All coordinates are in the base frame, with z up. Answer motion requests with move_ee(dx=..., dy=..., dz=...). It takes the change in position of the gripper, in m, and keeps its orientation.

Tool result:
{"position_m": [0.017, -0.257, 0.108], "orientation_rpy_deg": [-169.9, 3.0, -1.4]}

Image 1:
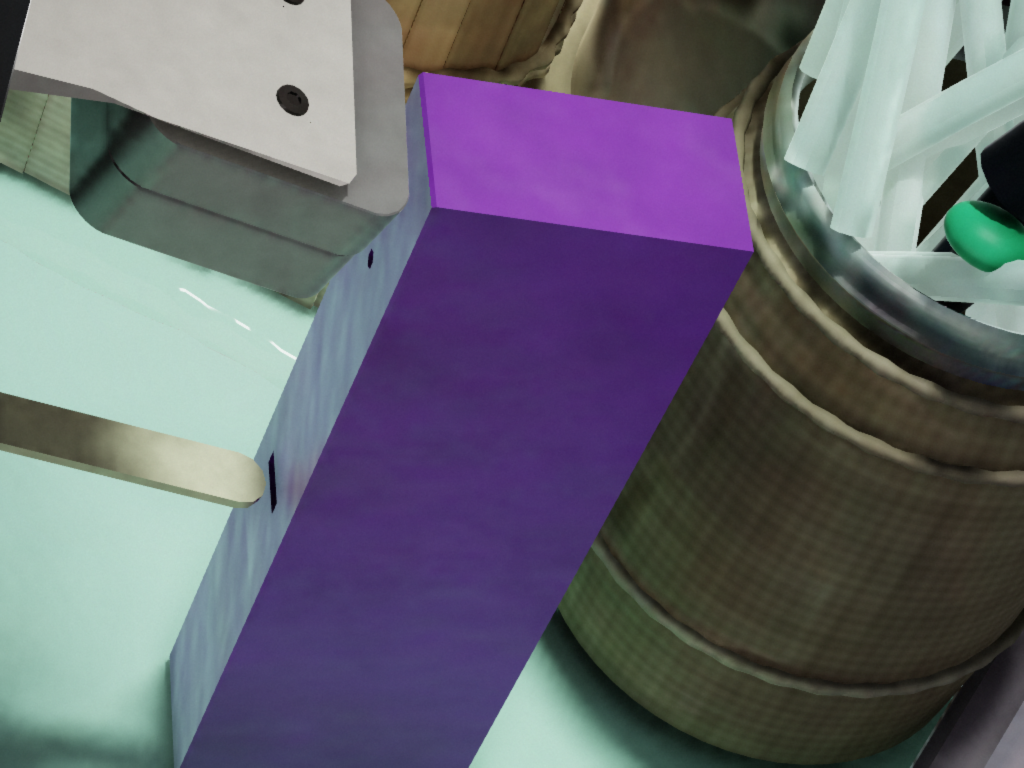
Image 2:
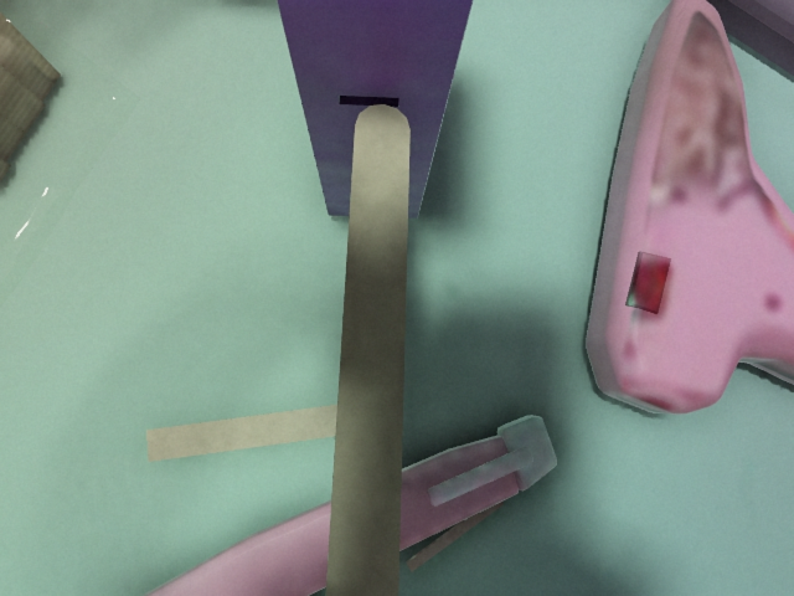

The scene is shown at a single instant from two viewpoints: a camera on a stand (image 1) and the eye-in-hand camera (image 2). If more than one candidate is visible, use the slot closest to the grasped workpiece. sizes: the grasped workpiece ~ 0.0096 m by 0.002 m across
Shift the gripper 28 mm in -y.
move_ee(dx=0.000, dy=-0.028, dz=0.000)
